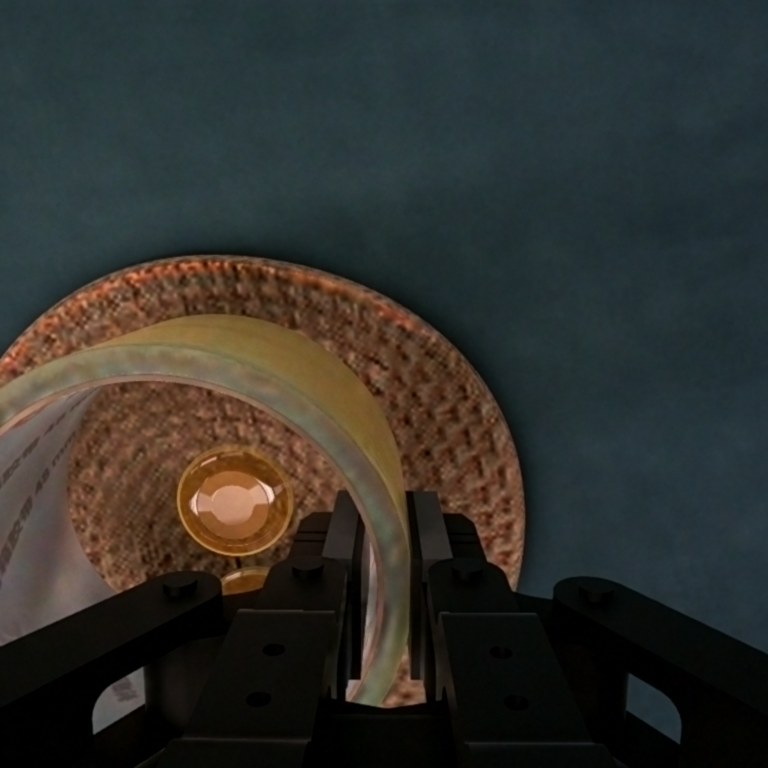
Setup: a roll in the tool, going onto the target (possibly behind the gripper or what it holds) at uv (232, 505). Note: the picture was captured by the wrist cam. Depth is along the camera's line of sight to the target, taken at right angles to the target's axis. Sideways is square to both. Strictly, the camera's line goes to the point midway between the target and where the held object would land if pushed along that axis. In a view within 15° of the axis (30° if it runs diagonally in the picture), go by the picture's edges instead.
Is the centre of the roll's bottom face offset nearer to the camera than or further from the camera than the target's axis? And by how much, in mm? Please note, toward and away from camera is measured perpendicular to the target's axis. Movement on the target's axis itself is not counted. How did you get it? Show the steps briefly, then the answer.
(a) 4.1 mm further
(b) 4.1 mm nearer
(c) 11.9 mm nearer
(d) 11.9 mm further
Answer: Leading end at (223, 494), target at (232, 505)
Gap along the axis ≈ 6.1 mm
Pushed straight on, it lands at (228, 486)
Its miss has a component of 15.3 px nearer to the camera
Scale that way ≈ 3.69 px/mm
Offset = 15.3 / 3.69 = 4.1 mm
Answer: b
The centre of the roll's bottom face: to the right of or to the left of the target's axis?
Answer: left
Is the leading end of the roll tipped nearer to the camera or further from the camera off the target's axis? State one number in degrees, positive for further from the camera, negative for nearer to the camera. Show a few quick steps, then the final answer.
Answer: If it were straight, the roll would be seen about 23° from end-on
It's seen about 23° from end-on
Its back end leans 23 - 23 = 0°
Answer: 0
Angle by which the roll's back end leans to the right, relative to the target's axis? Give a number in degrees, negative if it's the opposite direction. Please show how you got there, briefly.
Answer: Leading end at (223, 494)
30 mm back along its center line: (192, 543)
If it were straight, that would be at (192, 543)
The difference has a component of 0.0 px to the right
At about 4.85 px/mm, that's 0.0 / 4.85 = 0.0 mm
Its back end leans asin(0.0 / 30) = 0° that way
Answer: 0
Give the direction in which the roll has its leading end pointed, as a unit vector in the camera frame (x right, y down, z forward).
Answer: [0.00, -0.19, 0.98]
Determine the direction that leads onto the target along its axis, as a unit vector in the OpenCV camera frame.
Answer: [0.00, -0.19, 0.98]
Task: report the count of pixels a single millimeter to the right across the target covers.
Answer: 3.9
